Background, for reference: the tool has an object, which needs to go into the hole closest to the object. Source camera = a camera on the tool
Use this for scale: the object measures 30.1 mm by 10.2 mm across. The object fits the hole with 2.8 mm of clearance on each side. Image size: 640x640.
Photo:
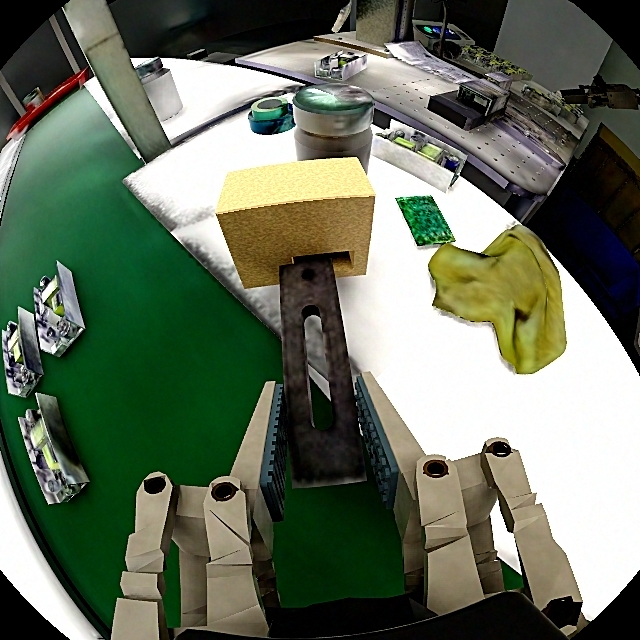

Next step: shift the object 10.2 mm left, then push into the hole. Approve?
Not yet. That move goes the wrong way. Roll the object 4 deg clockwise, as seen from its tail end. Move the object 10.2 mm right. Then guide it straight in.
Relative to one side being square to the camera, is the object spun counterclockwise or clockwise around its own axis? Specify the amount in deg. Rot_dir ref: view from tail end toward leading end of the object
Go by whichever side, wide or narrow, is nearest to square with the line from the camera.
Counterclockwise, 4 deg
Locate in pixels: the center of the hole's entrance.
(323, 263)
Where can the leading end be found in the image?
(306, 267)
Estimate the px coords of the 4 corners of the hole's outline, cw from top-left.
(291, 257), (354, 250), (353, 269), (294, 275)
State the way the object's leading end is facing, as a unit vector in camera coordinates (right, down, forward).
[-0.10, -0.86, 0.50]
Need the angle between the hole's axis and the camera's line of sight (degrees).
47 deg
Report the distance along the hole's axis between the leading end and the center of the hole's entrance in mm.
1.6 mm
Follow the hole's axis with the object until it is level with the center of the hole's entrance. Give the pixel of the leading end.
(306, 265)
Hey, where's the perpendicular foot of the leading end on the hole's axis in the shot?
(324, 265)
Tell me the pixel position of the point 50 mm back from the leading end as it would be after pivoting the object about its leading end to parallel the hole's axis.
(315, 344)
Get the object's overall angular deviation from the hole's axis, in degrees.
2 deg
